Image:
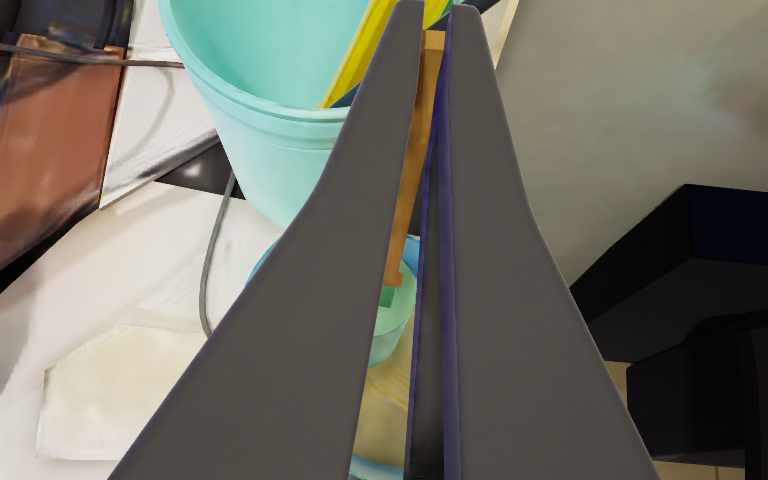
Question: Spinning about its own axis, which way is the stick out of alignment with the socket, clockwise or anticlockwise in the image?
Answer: It's out anticlockwise.

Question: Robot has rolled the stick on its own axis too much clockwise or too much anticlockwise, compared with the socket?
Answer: anticlockwise

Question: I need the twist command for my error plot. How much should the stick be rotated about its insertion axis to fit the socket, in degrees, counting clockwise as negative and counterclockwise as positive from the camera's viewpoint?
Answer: -8.8°

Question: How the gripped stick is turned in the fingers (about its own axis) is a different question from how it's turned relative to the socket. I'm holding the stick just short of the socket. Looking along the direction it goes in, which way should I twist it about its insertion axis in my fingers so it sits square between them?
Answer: Clockwise

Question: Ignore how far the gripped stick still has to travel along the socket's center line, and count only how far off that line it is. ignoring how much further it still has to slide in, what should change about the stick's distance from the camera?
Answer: make it closer

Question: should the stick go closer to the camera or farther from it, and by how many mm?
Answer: closer to the camera, 2.1 mm

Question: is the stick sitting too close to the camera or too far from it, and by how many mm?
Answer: too far from the camera, 2.1 mm

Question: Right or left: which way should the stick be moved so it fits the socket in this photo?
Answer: left

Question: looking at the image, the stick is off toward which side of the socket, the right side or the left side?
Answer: the right side
